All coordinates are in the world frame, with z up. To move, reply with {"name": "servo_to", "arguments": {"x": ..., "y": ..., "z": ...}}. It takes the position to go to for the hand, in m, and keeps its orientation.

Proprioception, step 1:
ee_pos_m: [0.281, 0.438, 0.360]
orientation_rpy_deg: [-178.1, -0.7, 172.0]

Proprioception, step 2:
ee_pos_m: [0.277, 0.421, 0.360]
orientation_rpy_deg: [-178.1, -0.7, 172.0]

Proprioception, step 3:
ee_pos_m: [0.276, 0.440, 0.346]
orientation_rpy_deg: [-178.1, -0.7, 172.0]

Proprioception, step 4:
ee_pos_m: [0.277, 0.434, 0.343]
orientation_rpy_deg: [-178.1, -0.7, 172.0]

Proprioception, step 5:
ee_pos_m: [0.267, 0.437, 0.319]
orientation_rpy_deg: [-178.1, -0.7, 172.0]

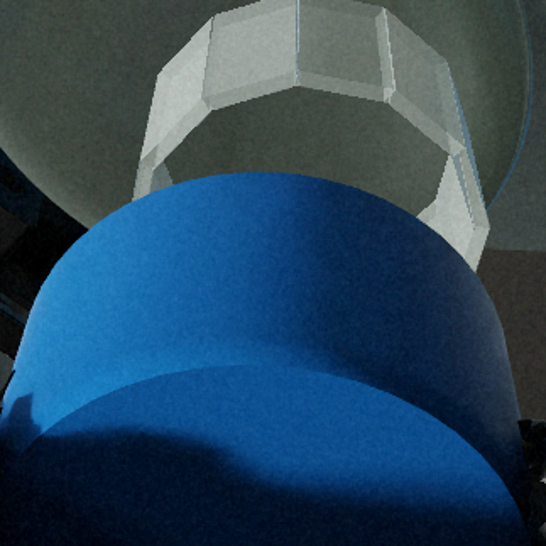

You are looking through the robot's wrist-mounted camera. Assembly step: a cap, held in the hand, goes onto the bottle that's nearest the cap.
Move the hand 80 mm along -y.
{"name": "servo_to", "arguments": {"x": 0.267, "y": 0.357, "z": 0.319}}
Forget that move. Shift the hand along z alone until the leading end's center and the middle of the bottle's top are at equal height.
{"name": "servo_to", "arguments": {"x": 0.267, "y": 0.437, "z": 0.300}}
